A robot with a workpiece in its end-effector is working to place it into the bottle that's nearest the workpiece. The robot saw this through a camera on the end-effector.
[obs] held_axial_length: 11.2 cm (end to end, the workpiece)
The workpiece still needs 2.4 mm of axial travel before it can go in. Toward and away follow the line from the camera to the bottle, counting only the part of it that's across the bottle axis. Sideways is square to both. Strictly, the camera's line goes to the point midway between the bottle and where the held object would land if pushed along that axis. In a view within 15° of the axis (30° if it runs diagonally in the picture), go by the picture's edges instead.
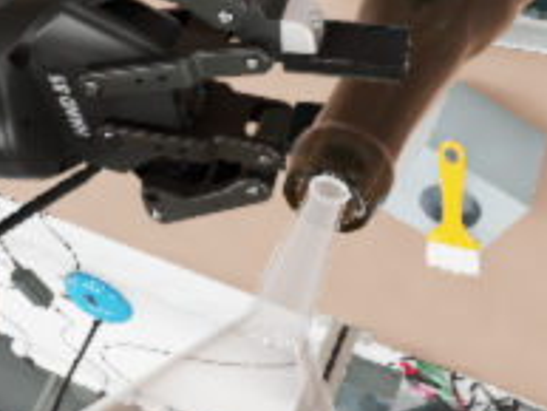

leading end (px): (330, 188)
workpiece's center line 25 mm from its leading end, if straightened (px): (296, 256)
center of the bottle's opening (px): (325, 202)
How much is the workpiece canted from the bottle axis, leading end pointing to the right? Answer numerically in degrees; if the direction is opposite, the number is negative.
-4
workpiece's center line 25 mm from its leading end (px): (301, 260)
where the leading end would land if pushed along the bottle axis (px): (333, 182)
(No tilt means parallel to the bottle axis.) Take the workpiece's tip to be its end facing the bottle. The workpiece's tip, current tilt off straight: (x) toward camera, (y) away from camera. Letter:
x
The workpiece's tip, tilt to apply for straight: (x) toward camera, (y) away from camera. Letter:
y
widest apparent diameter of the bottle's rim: 67 px
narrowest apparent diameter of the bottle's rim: 39 px
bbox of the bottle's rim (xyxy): [294, 178, 357, 224]
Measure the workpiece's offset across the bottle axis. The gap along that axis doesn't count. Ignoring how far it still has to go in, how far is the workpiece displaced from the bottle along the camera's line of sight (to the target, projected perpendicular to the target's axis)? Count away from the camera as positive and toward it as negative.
-10.4 mm
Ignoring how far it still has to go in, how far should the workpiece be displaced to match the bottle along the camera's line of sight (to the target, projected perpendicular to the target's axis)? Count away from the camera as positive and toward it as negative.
+10.4 mm
